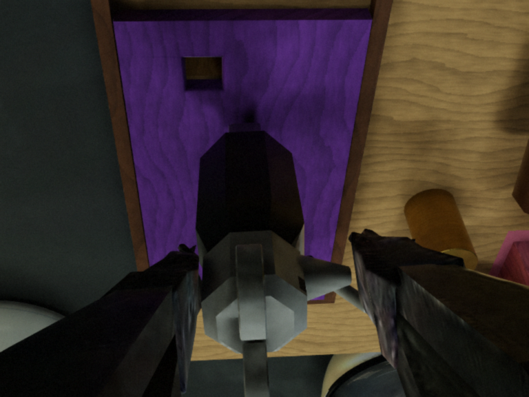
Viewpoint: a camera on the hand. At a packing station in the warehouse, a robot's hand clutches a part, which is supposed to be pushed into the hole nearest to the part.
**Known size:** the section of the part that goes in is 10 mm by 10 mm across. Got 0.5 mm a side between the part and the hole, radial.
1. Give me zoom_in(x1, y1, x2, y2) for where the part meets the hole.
zoom_in(120, 10, 350, 240)
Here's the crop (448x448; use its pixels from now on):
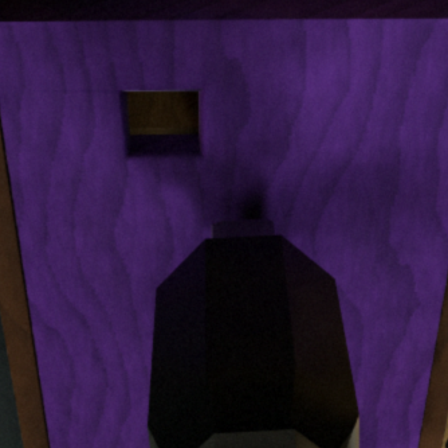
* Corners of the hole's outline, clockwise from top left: (122, 93), (200, 92), (201, 156), (126, 157)
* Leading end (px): (243, 238)

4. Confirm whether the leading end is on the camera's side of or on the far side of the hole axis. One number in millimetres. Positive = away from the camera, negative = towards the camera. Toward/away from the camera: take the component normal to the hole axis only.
+20
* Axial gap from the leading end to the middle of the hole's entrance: 3 mm
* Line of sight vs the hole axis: 35 degrees

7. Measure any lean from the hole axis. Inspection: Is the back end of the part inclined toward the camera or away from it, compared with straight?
The back end is inclined 12° toward the camera.

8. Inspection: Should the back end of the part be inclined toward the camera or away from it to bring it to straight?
The back end should be inclined 12° away from the camera.
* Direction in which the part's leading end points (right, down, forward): [-0.05, -0.55, 0.83]

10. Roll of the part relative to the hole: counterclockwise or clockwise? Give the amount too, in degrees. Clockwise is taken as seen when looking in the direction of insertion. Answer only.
3 degrees counterclockwise
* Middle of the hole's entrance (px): (163, 125)
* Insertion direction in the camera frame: [-0.07, -0.71, 0.70]
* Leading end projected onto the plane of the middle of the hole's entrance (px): (242, 225)

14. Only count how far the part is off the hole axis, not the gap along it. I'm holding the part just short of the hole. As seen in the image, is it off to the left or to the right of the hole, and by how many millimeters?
To the right, 12 mm

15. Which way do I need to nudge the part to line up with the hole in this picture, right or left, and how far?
Left, 12 mm
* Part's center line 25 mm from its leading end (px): (247, 317)
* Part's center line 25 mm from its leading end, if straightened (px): (251, 346)
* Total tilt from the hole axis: 12 degrees
